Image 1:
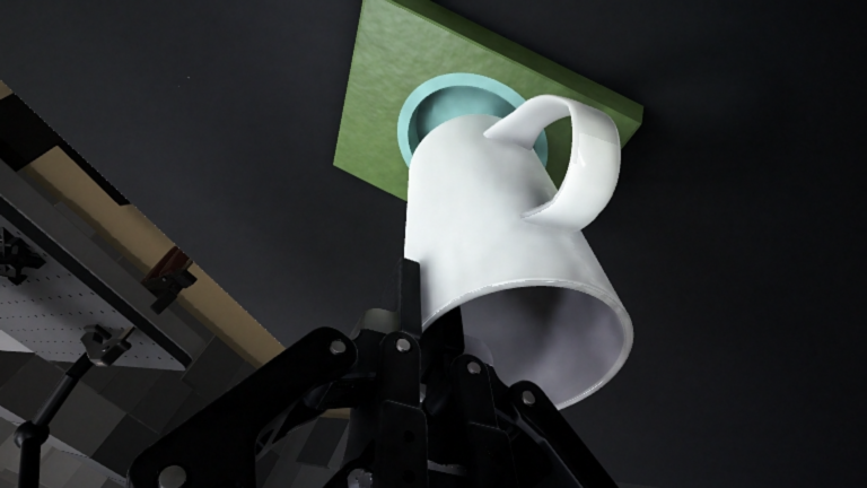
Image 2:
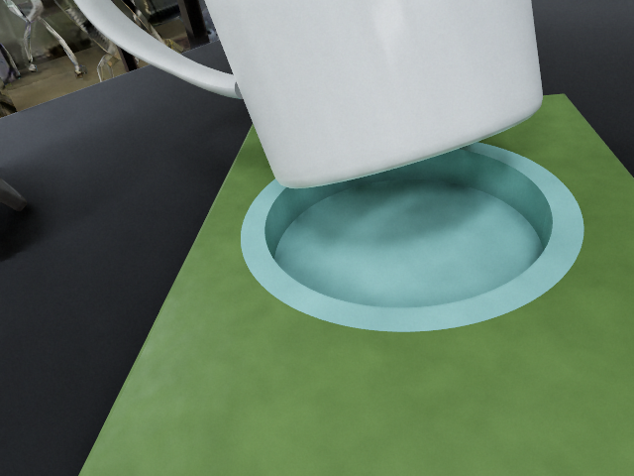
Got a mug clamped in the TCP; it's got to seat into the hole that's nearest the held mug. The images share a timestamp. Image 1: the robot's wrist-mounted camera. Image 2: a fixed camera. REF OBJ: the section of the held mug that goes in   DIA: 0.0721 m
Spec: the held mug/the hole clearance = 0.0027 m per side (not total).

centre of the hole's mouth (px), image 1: (469, 148)
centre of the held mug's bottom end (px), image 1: (471, 171)
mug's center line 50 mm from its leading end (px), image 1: (484, 227)
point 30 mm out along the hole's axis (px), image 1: (452, 179)
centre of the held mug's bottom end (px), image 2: (402, 147)
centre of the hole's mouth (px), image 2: (400, 208)
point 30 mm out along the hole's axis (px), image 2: (395, 106)
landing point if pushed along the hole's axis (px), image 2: (404, 195)
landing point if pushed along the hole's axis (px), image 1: (478, 155)

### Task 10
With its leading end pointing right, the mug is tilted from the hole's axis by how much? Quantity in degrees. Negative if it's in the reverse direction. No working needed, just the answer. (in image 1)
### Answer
-20.3

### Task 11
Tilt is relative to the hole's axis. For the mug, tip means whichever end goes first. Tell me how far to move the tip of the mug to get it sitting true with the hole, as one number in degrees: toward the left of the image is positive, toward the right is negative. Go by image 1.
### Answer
-20.3°

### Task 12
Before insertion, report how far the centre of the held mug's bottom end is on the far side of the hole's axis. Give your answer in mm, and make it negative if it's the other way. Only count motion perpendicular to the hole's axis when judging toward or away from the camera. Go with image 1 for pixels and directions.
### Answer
+1.3

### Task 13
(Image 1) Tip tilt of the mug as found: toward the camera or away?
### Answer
As found, the tip is tilted 13.7° away from the camera.

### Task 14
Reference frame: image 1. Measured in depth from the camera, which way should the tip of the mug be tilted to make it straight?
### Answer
Toward the camera

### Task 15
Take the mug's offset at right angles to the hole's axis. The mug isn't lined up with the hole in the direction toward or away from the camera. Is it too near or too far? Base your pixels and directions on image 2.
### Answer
Too far

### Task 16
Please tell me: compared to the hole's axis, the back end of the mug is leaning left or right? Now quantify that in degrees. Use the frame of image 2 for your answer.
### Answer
left, 12.9°

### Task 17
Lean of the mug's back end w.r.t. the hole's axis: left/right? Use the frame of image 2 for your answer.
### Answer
left
